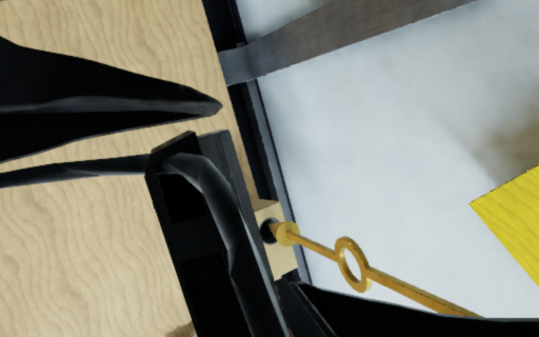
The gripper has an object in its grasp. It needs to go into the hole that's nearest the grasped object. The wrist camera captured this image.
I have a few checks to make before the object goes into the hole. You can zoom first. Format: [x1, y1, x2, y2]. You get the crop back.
[200, 170, 310, 280]
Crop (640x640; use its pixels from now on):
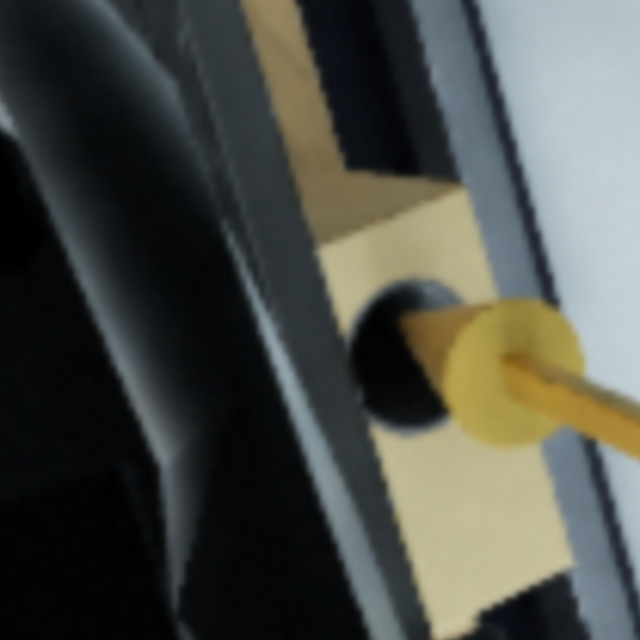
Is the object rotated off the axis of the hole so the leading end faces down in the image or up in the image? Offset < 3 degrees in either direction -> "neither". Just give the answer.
Up
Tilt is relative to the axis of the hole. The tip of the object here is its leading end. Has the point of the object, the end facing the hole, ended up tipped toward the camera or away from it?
Away from it
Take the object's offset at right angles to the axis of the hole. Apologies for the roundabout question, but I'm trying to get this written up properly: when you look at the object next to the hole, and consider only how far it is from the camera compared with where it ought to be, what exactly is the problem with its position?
It's too close to the camera
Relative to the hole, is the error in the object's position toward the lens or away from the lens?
Toward the lens
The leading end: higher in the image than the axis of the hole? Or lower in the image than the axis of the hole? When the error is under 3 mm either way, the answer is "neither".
Higher
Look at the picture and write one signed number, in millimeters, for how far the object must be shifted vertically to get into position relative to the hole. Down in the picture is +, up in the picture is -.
+3.9 mm
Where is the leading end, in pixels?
(405, 322)
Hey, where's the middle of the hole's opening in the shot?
(413, 356)
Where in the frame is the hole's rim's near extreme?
(351, 343)
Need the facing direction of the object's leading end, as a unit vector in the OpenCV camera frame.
[-0.35, -0.05, 0.93]
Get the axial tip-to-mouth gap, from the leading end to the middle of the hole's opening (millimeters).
2.4 mm
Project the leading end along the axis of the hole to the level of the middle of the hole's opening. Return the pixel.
(395, 320)
